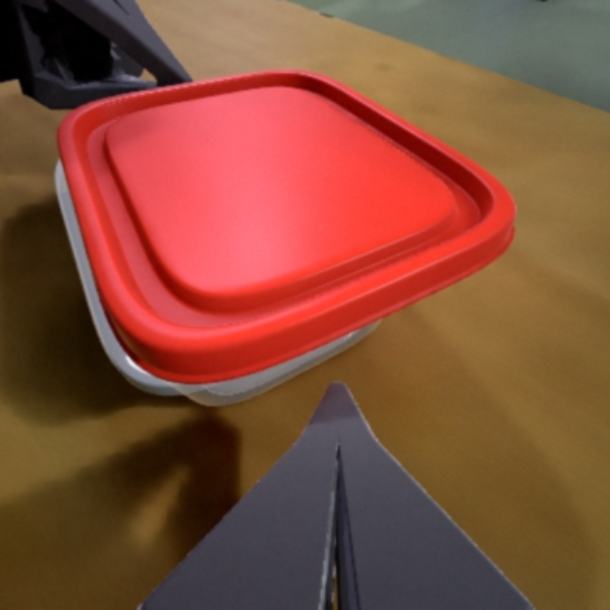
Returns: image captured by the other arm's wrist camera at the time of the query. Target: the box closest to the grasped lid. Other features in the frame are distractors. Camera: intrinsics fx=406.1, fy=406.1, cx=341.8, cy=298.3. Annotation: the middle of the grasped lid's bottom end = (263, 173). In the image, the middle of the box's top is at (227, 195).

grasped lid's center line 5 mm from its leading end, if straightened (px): (261, 161)
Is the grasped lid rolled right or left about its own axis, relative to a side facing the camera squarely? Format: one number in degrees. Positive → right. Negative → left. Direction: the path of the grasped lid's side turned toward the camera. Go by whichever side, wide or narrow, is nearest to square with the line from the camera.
20
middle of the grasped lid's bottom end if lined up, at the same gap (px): (217, 157)
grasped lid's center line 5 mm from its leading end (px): (261, 160)
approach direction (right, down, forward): [-0.02, 0.62, 0.79]
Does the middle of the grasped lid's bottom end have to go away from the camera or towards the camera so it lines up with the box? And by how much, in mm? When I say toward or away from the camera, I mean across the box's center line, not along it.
away, 13.7 mm
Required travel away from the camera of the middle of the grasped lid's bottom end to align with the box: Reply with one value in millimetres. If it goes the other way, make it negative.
13.7
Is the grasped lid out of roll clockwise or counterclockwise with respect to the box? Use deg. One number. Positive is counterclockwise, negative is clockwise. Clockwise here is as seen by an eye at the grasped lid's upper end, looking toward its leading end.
0
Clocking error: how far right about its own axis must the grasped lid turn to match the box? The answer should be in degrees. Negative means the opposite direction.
0
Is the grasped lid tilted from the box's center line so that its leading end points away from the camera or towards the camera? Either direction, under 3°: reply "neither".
towards
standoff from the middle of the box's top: 17.1 mm
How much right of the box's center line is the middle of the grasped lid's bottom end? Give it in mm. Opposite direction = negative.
14.8
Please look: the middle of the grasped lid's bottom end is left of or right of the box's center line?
right
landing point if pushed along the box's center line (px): (269, 211)
